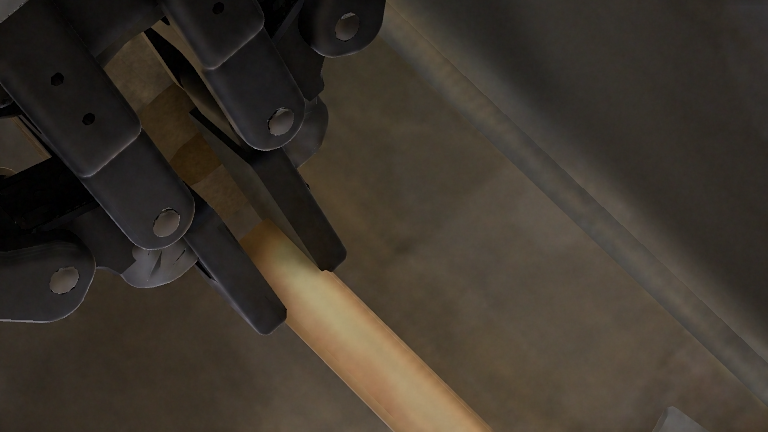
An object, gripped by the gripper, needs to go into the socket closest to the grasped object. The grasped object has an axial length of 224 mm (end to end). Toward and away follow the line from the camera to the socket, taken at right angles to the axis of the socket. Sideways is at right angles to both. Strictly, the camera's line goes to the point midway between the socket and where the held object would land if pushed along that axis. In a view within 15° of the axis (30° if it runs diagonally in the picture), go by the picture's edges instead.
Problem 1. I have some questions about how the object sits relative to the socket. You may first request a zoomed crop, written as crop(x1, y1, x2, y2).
crop(10, 10, 430, 430)
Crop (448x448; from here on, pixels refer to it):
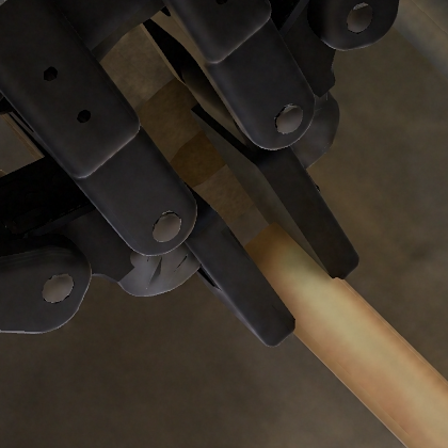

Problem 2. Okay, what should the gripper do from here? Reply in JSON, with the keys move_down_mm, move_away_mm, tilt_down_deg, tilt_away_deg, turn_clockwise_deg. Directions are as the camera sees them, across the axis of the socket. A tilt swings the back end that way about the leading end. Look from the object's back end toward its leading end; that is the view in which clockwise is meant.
{"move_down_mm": -5.1, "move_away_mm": -6.8, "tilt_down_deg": -2, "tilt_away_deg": -15, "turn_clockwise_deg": 0}

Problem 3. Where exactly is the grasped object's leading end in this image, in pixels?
(258, 245)

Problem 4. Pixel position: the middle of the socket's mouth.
(205, 154)

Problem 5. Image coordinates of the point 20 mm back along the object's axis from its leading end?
(331, 322)

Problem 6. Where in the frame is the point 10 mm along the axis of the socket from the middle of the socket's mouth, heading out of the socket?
(236, 185)

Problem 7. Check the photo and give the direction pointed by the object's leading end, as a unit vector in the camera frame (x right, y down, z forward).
[-0.68, -0.68, 0.27]

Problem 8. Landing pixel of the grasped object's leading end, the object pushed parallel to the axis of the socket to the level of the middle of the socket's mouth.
(201, 190)
